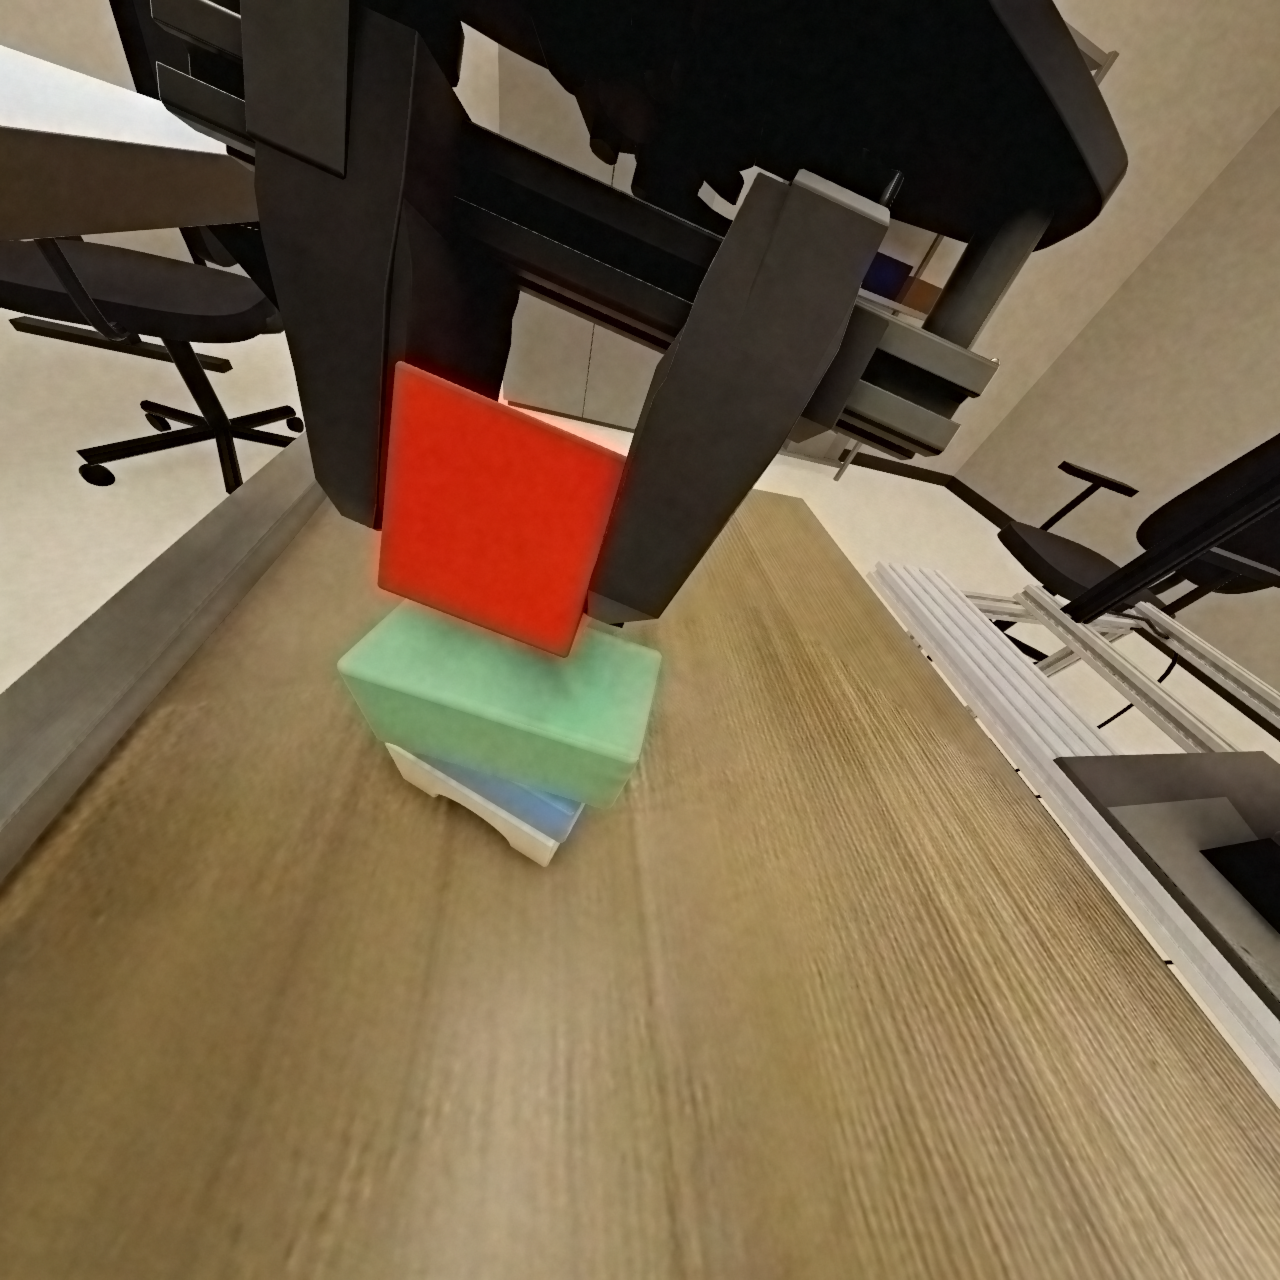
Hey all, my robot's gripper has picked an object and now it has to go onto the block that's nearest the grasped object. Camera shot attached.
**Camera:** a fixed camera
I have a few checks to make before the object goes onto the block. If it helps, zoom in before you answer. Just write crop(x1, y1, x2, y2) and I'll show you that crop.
crop(110, 250, 780, 920)
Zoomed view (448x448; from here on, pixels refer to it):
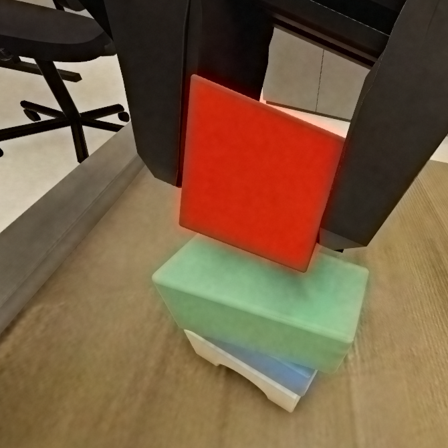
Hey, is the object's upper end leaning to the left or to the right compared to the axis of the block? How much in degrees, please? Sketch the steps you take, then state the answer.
Leading end at [268, 232]
20 mm back along its center line: [287, 157]
If it were straight, that would be at [268, 163]
The difference has a component of 18.8 px to the right
At about 4.67 px/mm, that's 18.8 / 4.67 = 4.0 mm
Its upper end leans asin(4.0 / 20) = 12° that way, so its leading end points to the left
Answer: right, 12 degrees
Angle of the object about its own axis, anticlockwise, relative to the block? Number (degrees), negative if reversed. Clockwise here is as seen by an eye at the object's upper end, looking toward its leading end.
-1
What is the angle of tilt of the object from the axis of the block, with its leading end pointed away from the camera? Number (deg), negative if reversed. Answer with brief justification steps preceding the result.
If it were straight, the object would be seen about 47° from end-on
It's seen about 66° from end-on
Its upper end leans 66 - 47 = 19° further from the camera, so its leading end points nearer to the camera
Answer: -19
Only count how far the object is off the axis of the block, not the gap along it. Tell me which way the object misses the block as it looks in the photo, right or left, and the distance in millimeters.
Left, 2.0 millimeters
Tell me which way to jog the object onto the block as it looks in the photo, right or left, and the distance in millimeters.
Right, 2.0 millimeters
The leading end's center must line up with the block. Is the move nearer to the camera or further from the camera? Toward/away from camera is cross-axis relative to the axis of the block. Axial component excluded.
nearer
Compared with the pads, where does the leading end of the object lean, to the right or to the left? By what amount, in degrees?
0 degrees
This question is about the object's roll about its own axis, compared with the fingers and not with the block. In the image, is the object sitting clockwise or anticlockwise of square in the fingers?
anticlockwise
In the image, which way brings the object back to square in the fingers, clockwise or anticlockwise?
clockwise
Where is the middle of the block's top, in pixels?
[275, 271]
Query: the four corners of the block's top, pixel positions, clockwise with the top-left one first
[147, 276], [212, 214], [371, 267], [354, 343]
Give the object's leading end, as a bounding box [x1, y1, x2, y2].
[177, 202, 328, 275]
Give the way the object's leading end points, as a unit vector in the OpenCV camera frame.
[-0.36, 0.84, 0.40]
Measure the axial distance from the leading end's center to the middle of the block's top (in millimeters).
14.8 mm
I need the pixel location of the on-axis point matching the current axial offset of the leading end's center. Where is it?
[276, 237]
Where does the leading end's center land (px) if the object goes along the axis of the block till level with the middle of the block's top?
[268, 266]
